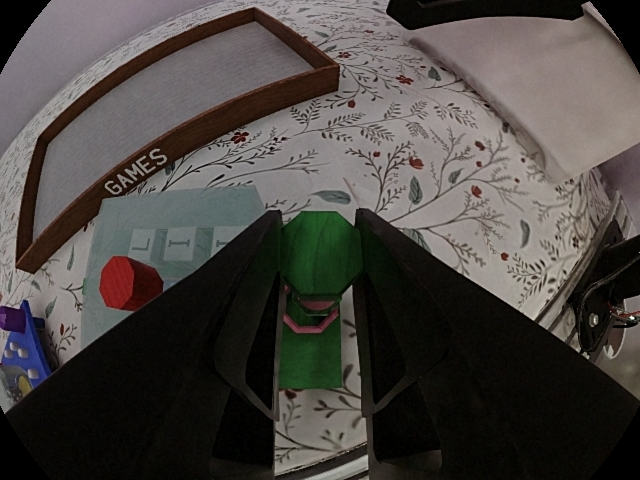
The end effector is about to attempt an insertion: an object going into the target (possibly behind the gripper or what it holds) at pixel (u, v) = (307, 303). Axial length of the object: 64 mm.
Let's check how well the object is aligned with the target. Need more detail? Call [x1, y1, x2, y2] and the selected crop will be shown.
[260, 230, 380, 350]
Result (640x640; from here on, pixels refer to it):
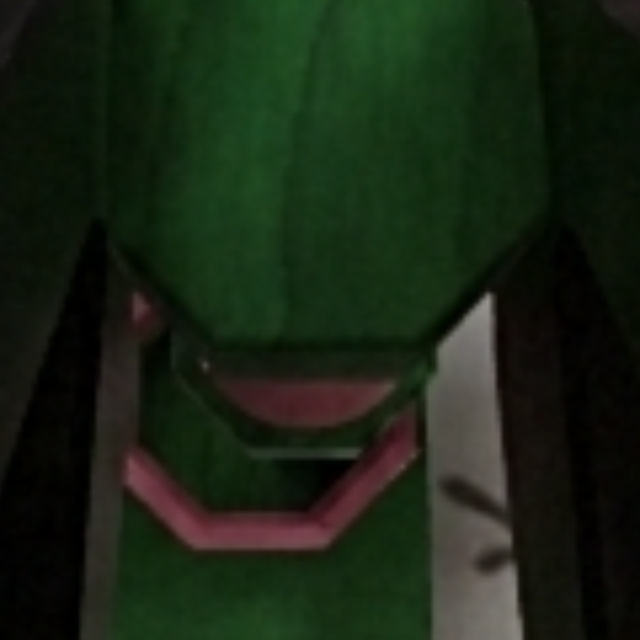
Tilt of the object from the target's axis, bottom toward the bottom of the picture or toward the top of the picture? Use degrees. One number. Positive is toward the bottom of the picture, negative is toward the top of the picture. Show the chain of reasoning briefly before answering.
Bottom at (304, 339)
50 mm back along its center line: (312, 189)
If it were straight, that would be at (304, 244)
The difference has a component of 55.2 px toward the top of the picture
At about 17.97 px/mm, that's 55.2 / 17.97 = 3.1 mm
Its tail end leans asin(3.1 / 50) = 4° that way, so its bottom points toward the bottom of the picture
Answer: 4
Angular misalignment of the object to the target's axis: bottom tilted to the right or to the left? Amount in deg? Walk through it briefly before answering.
Bottom at (304, 339)
50 mm back along its center line: (312, 189)
If it were straight, that would be at (304, 244)
The difference has a component of 7.8 px to the right
At about 18.36 px/mm, that's 7.8 / 18.36 = 0.4 mm
Its tail end leans asin(0.4 / 50) = 0° that way
Answer: 0 degrees
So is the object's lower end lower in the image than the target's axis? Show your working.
Bottom at (304, 339), target at (254, 391)
Gap along the axis ≈ 12.8 mm
Pushed straight in, it lands at (304, 352)
Its miss has a component of 38.5 px toward the top of the picture
Scale that way ≈ 9.85 px/mm
Offset = 38.5 / 9.85 = 3.9 mm
Answer: No
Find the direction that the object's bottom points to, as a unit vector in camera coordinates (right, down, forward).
[-0.02, 0.37, 0.93]
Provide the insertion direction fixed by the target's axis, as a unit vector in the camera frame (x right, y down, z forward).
[-0.01, 0.31, 0.95]
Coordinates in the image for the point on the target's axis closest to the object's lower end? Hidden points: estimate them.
(249, 381)
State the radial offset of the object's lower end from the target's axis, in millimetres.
6.3 mm
